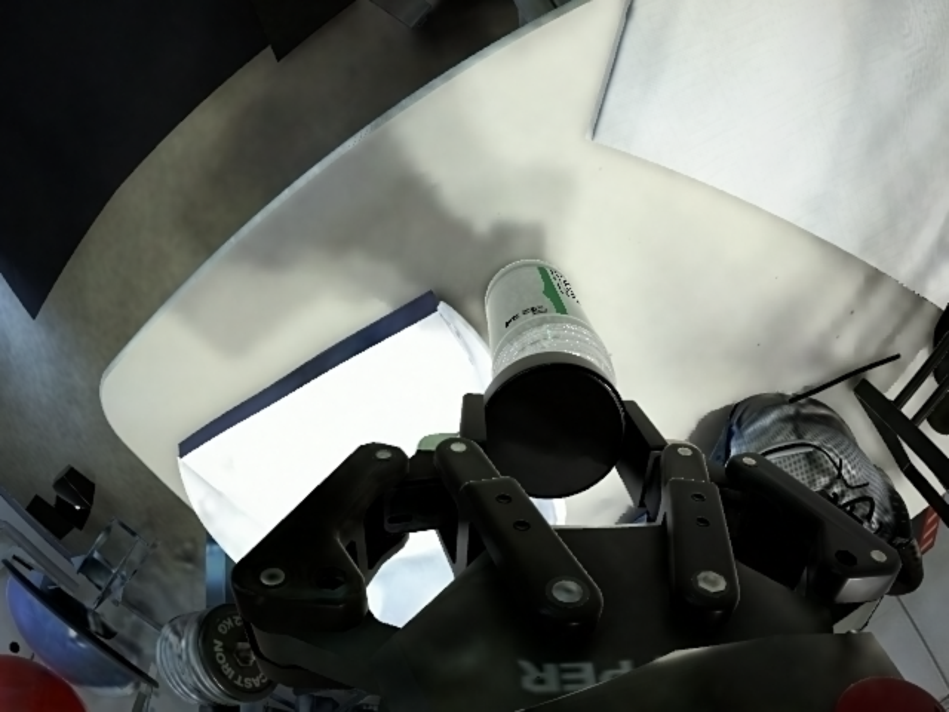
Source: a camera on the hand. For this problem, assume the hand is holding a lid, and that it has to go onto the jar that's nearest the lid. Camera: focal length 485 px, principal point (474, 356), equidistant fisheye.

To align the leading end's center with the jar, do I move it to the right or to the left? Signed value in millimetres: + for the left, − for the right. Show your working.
Leading end at (550, 420), jar at (560, 402)
Gap along the axis ≈ 9.1 mm
Pushed straight on, it lands at (546, 405)
Its miss has a component of 14.1 px to the left
Scale that way ≈ 2.76 px/mm
Offset = 14.1 / 2.76 = 5.1 mm
Answer: -5.1
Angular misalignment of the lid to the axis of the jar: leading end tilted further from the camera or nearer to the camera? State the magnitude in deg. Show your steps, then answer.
Leading end at (550, 420)
10 mm back along its center line: (553, 432)
If it were straight, that would be at (554, 437)
The difference has a component of 4.5 px nearer to the camera
At about 2.37 px/mm, that's 4.5 / 2.37 = 1.9 mm
Its back end leans asin(1.9 / 10) = 11° that way, so its leading end points further from the camera
Answer: 11° further
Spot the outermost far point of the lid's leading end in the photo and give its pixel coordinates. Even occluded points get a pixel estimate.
(566, 478)
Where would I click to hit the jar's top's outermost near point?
(546, 352)
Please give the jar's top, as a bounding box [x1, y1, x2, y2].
[501, 349, 617, 449]
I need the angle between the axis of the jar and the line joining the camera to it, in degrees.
35
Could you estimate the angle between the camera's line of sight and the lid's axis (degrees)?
26
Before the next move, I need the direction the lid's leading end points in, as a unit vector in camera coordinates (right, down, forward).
[0.02, -0.29, 0.96]
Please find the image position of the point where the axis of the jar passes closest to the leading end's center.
(564, 417)
